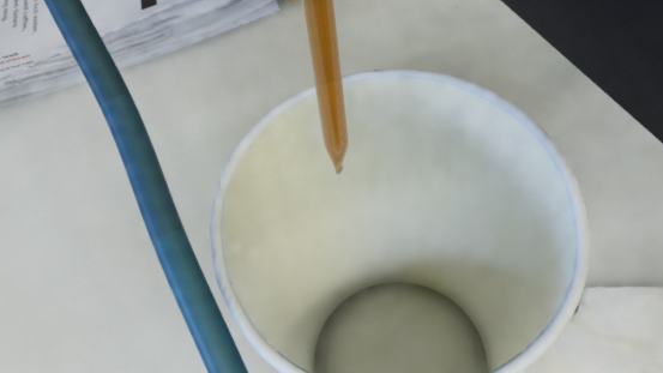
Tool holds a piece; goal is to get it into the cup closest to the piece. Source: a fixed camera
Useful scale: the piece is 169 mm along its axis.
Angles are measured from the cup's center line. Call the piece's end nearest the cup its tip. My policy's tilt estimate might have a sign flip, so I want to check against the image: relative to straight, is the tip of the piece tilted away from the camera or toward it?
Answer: The tip is tilted toward the camera.

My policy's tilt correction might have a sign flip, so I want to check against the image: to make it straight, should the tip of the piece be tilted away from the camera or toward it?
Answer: The tip should be tilted away from the camera.

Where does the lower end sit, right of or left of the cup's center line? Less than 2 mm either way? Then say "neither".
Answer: left

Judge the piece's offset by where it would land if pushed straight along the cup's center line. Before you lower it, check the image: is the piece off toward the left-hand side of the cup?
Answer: Yes

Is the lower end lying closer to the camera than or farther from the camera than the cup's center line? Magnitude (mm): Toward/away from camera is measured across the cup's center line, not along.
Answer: farther, 8.3 mm

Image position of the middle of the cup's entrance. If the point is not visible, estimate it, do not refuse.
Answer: (391, 213)

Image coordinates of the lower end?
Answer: (339, 167)

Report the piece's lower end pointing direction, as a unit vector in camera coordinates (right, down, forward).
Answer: [0.12, 0.58, 0.81]

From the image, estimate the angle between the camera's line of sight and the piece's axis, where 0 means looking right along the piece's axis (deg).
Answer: 35 degrees

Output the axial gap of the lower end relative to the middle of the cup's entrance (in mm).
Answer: 9.3 mm

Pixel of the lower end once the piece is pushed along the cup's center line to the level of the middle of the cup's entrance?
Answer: (342, 188)

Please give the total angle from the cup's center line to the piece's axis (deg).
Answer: 2 degrees
